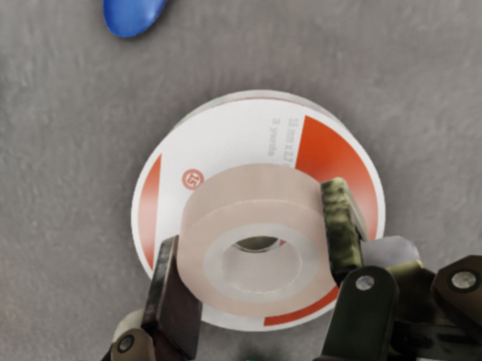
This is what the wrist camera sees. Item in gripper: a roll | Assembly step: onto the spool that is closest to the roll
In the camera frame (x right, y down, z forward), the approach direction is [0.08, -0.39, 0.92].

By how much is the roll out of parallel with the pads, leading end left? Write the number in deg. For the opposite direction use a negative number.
+3
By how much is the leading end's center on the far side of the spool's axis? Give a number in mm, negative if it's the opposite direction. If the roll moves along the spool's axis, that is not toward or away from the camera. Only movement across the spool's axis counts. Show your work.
Leading end at (257, 226), spool at (255, 228)
Gap along the axis ≈ 18.2 mm
Pushed straight on, it lands at (255, 207)
Its miss has a component of 20.9 px towards the camera
Scale that way ≈ 2.36 px/mm
Offset = 20.9 / 2.36 = 8.9 mm
So: -8.9
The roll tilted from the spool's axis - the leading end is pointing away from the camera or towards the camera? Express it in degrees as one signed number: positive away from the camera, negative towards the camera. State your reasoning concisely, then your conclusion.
If it were straight, the roll would be seen about 24° from end-on
It's seen about 42° from end-on
Its back end leans 42 - 24 = 18° away from the camera, so its leading end points towards the camera
So: -18
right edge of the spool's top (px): (386, 219)
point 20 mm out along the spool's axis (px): (256, 251)
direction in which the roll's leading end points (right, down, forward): [0.04, -0.66, 0.75]
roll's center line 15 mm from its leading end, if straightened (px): (258, 244)
